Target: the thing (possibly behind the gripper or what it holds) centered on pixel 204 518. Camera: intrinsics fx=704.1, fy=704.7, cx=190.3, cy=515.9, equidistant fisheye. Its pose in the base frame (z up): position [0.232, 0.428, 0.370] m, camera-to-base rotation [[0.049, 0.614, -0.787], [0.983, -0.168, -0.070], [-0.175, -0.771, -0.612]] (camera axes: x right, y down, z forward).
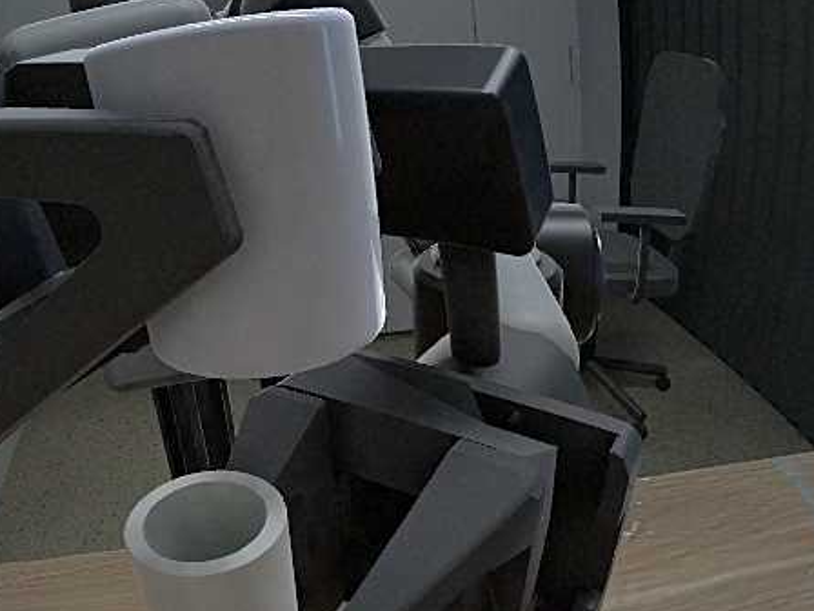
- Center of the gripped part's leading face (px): [268, 326]
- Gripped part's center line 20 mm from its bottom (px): [246, 189]
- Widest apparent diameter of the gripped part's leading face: 235 px
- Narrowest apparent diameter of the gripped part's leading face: 93 px
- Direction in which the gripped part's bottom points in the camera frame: [0.19, 0.78, 0.60]
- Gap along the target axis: 28.0 mm
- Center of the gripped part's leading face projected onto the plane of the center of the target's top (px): [287, 484]
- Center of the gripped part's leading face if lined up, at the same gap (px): [169, 358]
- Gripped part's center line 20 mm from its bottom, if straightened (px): [247, 189]
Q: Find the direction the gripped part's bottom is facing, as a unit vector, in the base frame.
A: [0.01, 0.01, -1.00]
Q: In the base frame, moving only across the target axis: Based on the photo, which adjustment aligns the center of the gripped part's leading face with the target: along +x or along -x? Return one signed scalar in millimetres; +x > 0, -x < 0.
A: 5.1
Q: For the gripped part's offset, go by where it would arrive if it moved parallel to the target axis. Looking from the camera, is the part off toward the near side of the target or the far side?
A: Far side
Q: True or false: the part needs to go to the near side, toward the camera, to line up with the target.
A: True
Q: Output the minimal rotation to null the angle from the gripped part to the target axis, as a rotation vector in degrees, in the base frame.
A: [-1, 1, 0]
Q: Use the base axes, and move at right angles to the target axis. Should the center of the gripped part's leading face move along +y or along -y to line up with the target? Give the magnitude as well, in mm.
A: 14.2 mm -y
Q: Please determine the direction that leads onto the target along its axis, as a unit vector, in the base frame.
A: [0.00, 0.00, -1.00]
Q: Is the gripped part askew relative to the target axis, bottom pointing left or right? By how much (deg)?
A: 1° right
